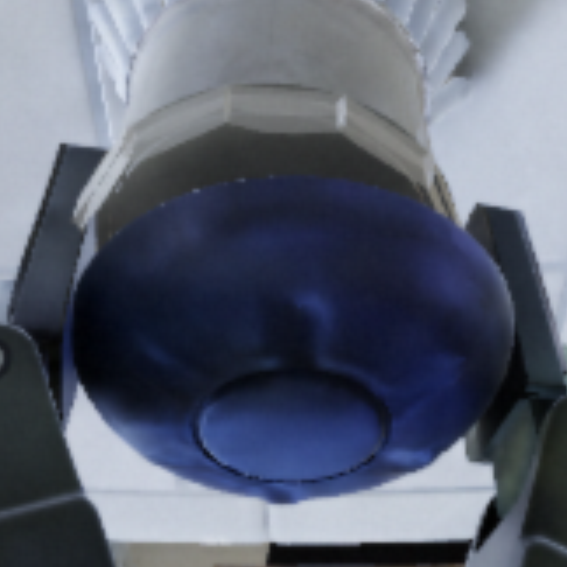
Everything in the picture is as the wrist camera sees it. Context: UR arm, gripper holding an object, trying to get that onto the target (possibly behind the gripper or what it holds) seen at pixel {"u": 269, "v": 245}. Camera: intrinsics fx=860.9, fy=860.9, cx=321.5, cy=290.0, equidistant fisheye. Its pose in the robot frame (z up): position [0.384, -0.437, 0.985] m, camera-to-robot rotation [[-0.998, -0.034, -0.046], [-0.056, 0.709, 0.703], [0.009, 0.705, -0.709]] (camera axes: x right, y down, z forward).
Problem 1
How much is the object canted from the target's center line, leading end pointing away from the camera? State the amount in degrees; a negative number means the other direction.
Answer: -1
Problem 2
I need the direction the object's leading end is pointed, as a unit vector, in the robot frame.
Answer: [0.02, -0.01, -1.00]
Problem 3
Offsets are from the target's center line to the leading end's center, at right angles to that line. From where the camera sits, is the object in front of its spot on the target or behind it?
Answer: behind
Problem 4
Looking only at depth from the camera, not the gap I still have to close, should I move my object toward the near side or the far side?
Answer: Toward the near side.
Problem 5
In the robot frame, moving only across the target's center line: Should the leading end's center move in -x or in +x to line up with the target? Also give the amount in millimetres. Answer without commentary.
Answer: 3.5 mm +x
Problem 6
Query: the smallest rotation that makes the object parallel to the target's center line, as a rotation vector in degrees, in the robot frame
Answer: [1, 1, 0]
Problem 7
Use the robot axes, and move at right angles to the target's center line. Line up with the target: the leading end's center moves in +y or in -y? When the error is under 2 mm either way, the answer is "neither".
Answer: -y
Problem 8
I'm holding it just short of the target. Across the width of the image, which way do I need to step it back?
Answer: To the left.
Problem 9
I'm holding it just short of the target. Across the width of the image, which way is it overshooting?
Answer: To the right.
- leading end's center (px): [291, 346]
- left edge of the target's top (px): [82, 239]
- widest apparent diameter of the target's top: 375 px
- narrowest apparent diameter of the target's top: 279 px
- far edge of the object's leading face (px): [285, 467]
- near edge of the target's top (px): [273, 81]
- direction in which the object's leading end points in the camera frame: [-0.03, -0.71, 0.70]
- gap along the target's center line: 11.8 mm
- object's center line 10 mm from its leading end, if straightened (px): [290, 406]
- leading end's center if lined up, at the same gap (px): [265, 307]
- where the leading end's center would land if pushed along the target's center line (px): [292, 284]
